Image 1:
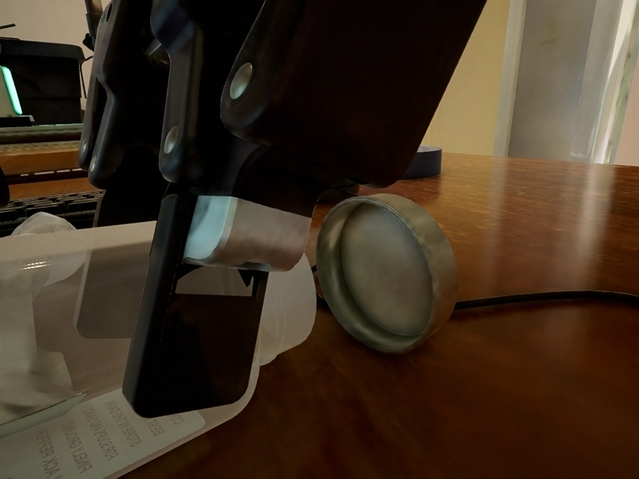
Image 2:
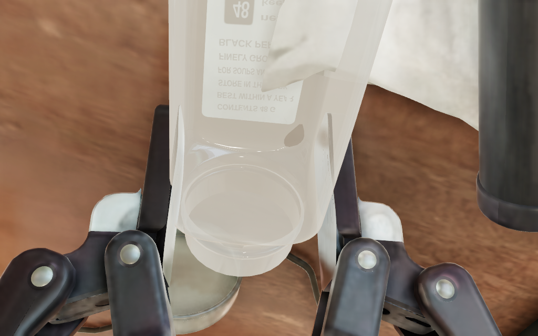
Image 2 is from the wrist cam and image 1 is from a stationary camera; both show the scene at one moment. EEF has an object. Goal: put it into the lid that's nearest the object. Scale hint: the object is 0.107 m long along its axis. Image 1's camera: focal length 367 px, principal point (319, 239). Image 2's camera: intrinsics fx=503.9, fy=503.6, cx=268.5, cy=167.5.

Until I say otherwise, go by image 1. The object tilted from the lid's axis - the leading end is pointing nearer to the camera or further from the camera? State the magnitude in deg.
further, 2°
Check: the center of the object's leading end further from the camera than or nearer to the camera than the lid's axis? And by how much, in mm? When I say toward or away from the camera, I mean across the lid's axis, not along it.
further, 17.9 mm
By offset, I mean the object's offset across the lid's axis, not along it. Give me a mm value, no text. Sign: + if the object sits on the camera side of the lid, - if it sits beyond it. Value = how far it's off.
-17.9
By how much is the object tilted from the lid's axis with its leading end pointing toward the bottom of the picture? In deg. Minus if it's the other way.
3
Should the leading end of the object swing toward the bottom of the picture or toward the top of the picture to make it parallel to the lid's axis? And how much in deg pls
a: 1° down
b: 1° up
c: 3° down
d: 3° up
d
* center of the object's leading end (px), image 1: (277, 284)
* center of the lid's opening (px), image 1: (366, 276)
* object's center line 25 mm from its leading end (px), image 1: (193, 307)
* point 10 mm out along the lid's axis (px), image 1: (340, 287)
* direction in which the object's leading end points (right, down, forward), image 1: [0.76, -0.16, 0.63]
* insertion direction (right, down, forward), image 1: [0.77, -0.22, 0.60]
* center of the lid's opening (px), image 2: (179, 262)
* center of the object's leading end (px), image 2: (239, 231)
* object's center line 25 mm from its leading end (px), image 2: (247, 177)
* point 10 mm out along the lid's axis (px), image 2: (180, 243)
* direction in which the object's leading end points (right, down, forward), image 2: [-0.13, 0.72, 0.68]
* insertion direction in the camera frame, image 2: [-0.14, 0.77, 0.62]
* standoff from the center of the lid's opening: 17.4 mm
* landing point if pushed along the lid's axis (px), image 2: (234, 264)
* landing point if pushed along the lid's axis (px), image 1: (322, 268)
